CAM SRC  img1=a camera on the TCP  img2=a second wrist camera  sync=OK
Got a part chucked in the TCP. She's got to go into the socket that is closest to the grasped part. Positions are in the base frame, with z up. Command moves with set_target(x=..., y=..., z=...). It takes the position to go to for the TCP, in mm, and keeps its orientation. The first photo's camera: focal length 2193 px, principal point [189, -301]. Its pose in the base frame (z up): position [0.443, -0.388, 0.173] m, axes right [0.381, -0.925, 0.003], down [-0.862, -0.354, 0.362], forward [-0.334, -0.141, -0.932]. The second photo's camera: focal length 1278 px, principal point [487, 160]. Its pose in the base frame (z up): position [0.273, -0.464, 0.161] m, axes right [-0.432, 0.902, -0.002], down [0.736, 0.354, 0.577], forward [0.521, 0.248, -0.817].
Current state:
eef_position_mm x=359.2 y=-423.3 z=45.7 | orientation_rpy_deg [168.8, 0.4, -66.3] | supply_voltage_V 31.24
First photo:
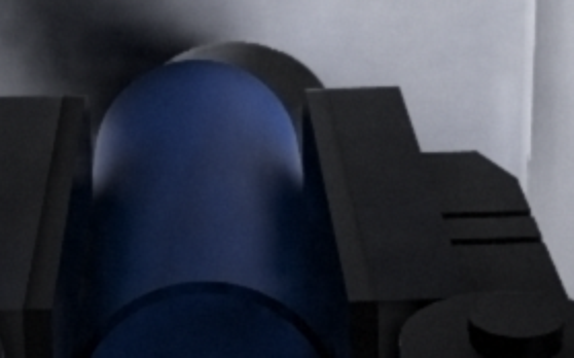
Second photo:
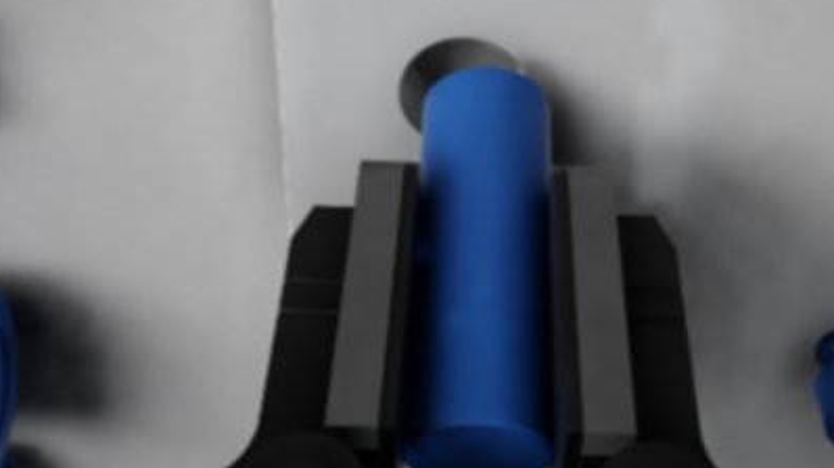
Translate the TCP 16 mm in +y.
set_target(x=359.2, y=-407.3, z=45.7)

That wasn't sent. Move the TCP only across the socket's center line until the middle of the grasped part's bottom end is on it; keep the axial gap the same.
set_target(x=360.5, y=-426.0, z=45.7)
